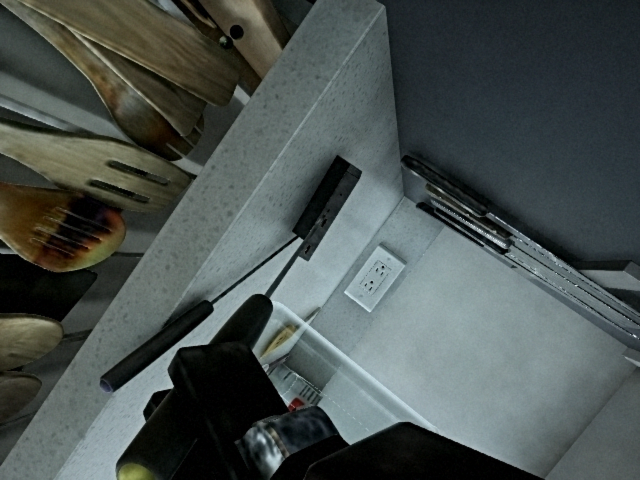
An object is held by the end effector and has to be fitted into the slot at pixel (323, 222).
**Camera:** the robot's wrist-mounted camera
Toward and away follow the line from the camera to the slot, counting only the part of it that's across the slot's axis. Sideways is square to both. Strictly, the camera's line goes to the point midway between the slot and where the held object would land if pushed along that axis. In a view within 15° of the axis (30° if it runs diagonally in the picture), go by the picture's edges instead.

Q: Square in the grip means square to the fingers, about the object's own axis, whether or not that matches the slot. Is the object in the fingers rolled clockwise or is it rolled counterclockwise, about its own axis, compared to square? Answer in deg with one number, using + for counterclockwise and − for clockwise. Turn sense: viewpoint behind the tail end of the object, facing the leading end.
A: -16

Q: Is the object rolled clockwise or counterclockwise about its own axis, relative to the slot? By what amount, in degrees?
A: 17° clockwise

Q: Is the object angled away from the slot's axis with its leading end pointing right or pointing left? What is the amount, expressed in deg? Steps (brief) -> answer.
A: Leading end at (326, 212)
50 mm back along its center line: (312, 231)
If it were straight, that would be at (314, 232)
The difference has a component of 2.5 px left
At about 1.65 px/mm, that's 2.5 / 1.65 = 1.5 mm
Its tail end leans asin(1.5 / 50) = 2° that way, so its leading end points right
Answer: 2° right

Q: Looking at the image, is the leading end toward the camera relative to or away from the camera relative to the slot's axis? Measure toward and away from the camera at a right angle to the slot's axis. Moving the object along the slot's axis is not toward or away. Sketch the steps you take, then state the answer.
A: Leading end at (326, 212), slot at (323, 222)
Gap along the axis ≈ 6.5 mm
Pushed straight in, it lands at (327, 210)
Its miss has a component of 12.9 px toward the camera
Scale that way ≈ 1.29 px/mm
Offset = 12.9 / 1.29 = 10.0 mm
Answer: toward
